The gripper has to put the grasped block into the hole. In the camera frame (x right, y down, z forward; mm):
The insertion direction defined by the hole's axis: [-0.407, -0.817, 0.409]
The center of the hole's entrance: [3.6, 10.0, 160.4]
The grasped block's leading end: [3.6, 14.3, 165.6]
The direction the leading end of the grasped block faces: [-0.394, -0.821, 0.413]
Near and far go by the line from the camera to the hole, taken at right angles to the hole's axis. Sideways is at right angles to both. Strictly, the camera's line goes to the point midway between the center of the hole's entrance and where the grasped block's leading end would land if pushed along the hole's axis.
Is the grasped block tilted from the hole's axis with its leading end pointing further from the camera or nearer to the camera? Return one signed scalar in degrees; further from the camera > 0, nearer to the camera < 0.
0

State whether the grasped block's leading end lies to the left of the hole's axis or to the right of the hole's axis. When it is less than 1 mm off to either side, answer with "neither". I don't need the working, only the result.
left

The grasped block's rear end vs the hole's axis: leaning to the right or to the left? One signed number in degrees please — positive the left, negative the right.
1

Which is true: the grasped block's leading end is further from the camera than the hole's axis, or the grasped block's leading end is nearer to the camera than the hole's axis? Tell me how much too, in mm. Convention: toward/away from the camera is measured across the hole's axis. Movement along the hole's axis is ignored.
6.3 mm further
